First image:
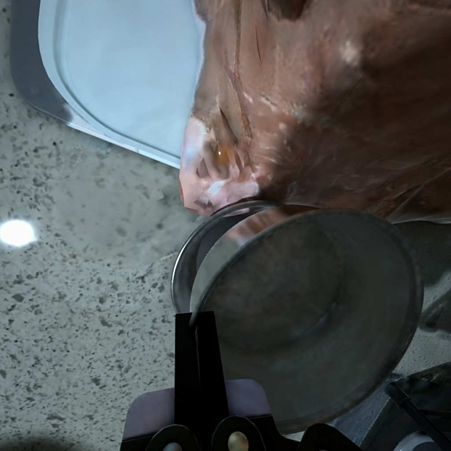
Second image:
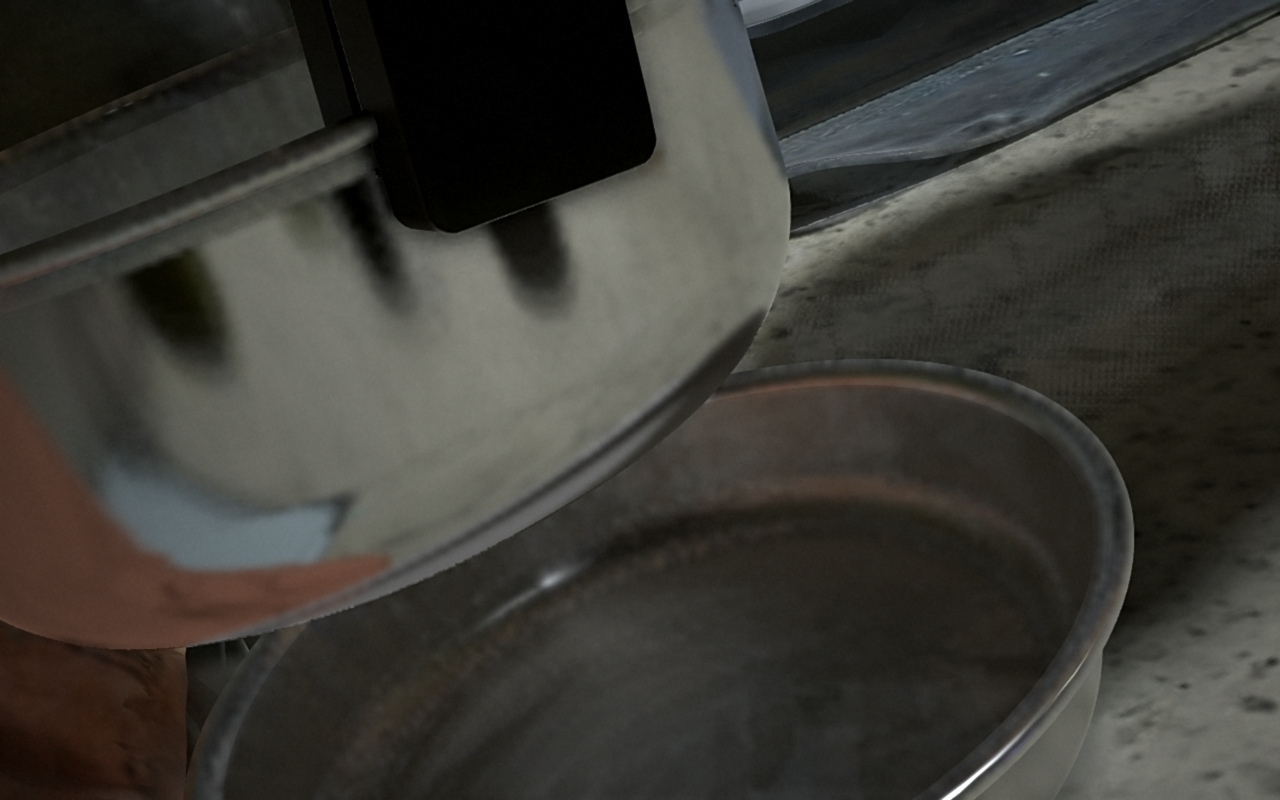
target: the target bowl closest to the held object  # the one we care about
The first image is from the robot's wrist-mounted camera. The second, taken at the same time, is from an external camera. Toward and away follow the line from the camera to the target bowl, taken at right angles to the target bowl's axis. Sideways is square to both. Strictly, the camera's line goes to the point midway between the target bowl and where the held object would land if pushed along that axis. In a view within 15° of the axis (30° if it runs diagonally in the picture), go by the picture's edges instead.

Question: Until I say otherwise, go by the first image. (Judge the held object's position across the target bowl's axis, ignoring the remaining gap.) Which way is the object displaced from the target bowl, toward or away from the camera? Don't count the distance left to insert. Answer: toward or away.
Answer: toward
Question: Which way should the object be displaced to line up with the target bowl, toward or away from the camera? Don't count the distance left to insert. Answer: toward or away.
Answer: away
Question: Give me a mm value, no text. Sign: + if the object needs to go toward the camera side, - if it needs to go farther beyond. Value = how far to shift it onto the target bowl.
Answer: -19.7
